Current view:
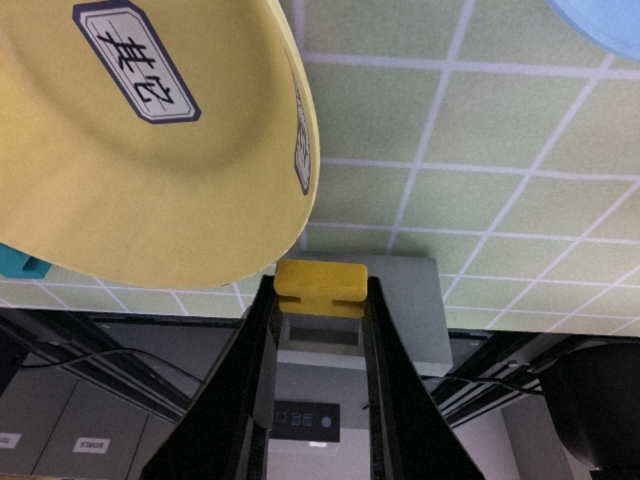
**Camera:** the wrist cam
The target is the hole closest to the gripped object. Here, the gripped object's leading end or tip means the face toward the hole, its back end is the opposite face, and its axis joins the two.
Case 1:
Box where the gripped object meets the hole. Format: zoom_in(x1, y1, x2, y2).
zoom_in(250, 210, 400, 360)
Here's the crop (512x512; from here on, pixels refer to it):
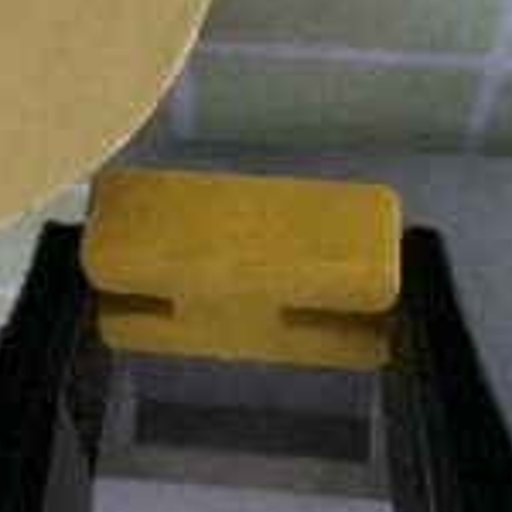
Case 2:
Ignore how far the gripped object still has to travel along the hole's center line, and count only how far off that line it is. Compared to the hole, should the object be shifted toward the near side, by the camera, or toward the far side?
Toward the near side, 1.8 mm.
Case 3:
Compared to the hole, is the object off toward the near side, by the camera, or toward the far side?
Toward the far side, 1.8 mm.
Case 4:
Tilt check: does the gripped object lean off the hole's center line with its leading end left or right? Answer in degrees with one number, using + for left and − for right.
-0.2
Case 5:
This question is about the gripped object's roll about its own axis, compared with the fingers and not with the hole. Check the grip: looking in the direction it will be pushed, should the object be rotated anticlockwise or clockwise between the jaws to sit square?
It should be rotated anticlockwise between the jaws.
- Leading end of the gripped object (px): [246, 319]
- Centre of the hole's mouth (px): [247, 409]
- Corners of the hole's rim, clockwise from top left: [128, 359], [377, 378], [375, 463], [114, 441]
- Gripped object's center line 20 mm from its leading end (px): [241, 228]
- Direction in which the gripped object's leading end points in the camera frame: [0.03, 0.64, 0.76]
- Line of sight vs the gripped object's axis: 28.8°
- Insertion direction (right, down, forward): [0.03, 0.63, 0.78]
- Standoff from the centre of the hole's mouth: 22.3 mm
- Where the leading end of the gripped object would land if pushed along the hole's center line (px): [250, 396]
